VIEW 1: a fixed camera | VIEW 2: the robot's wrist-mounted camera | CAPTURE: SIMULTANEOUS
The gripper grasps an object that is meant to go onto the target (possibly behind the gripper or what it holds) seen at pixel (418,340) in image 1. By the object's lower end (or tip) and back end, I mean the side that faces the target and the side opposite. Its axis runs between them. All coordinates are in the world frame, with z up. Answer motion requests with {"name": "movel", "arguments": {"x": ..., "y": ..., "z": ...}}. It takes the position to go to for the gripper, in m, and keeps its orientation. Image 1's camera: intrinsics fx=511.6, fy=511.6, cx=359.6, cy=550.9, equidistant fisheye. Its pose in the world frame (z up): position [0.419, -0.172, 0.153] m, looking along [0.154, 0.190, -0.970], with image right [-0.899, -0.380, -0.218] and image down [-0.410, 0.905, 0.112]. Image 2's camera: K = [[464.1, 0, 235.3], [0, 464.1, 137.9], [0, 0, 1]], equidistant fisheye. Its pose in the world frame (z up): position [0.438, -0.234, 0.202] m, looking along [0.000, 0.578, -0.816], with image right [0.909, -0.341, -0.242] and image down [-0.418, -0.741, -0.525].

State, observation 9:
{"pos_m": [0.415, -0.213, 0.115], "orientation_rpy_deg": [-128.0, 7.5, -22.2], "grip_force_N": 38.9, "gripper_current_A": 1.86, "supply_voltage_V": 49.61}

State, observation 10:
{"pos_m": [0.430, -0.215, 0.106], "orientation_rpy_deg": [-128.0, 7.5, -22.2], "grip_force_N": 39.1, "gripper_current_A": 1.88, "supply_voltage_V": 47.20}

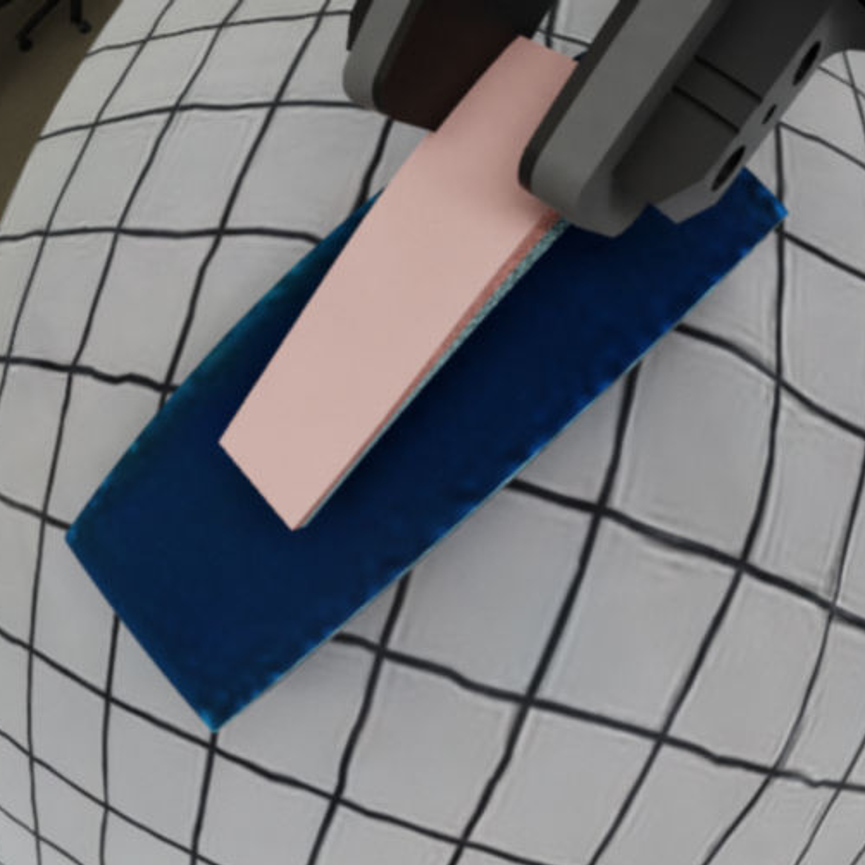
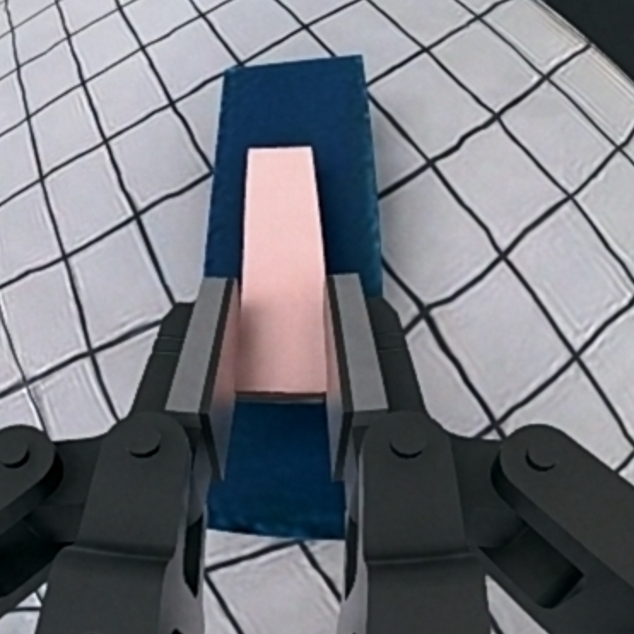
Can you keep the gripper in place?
{"name": "movel", "arguments": {"x": 0.430, "y": -0.215, "z": 0.106}}
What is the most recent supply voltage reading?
47.20 V
